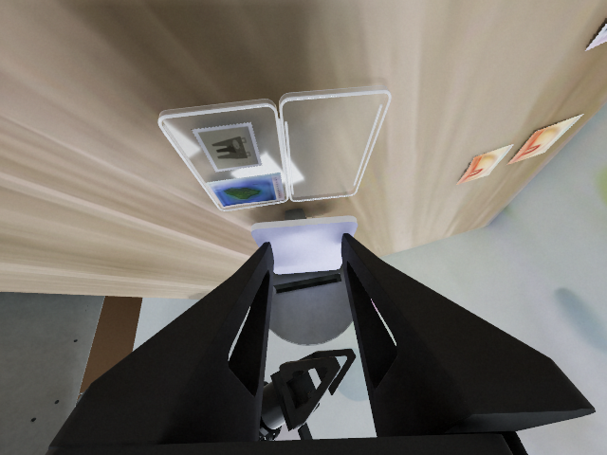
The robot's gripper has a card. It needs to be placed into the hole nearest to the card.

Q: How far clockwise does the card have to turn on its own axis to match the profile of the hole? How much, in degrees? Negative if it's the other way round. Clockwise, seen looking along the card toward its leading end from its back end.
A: -6

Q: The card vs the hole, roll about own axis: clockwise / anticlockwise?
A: Clockwise

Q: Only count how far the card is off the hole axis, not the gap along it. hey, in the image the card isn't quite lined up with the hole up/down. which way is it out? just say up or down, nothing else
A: up

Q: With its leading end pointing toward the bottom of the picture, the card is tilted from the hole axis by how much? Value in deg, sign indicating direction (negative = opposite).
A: 1

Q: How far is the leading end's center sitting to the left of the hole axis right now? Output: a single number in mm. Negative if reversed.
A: 0

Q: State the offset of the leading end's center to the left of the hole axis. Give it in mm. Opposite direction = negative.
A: 0
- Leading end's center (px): (307, 270)
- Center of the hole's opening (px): (307, 283)
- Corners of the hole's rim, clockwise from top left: (273, 285), (339, 273), (341, 281), (273, 294)
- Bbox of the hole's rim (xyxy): [273, 273, 341, 294]
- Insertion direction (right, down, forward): [0.01, 0.46, 0.89]
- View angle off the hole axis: 11 degrees

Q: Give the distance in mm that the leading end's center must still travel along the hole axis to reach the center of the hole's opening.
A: Can't tell exactly when looking along the axis: probably 0 to 15 mm. A side view would settle it.
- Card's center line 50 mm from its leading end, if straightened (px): (308, 246)
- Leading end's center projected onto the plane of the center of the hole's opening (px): (307, 271)
